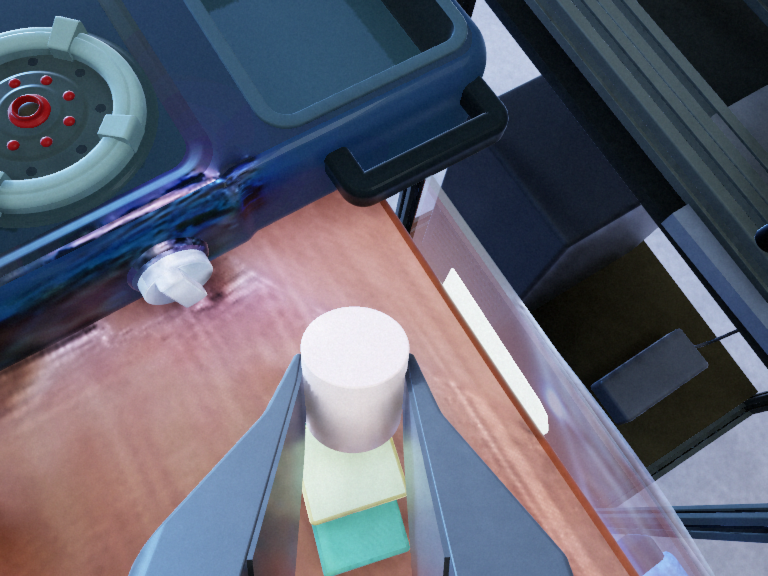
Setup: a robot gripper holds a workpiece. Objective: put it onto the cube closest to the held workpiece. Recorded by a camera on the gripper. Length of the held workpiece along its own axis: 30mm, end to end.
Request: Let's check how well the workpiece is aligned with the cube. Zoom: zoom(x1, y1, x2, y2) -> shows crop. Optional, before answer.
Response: zoom(120, 186, 510, 576)
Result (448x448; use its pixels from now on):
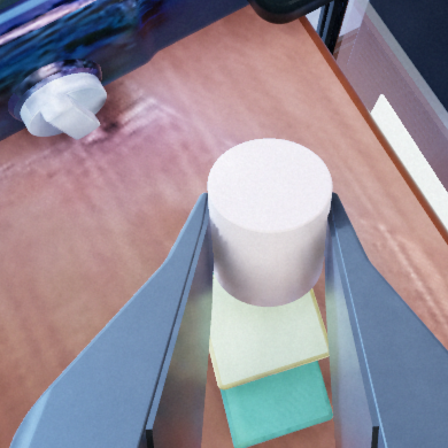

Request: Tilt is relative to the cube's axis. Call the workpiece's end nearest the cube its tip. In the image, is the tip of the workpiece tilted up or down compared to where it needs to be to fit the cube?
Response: down

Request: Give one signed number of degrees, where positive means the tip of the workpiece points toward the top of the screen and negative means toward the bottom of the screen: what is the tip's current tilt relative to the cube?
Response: -27

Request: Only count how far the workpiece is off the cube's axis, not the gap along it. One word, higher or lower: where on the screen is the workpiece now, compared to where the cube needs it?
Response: higher

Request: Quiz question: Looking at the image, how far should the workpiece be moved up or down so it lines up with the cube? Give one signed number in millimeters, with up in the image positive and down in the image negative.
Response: -13.7 mm

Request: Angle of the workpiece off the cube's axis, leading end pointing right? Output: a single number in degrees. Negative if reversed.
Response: 1

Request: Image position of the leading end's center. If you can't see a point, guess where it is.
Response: (267, 259)

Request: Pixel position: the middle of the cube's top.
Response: (261, 317)

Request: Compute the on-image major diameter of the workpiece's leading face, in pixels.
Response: 111 px

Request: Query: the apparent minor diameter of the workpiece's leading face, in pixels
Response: 92 px

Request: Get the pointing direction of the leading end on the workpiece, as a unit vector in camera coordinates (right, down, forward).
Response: [-0.06, 0.73, 0.68]

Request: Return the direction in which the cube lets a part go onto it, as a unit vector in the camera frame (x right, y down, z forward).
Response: [-0.08, 0.35, 0.93]

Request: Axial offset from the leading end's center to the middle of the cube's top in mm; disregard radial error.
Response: Hard to tell when looking along the axis: probably 0 to 16 mm. A look from the side would settle it.

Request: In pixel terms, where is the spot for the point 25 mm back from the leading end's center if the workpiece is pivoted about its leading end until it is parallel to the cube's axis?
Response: (271, 241)

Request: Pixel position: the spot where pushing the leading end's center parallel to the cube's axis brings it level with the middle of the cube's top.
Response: (266, 265)
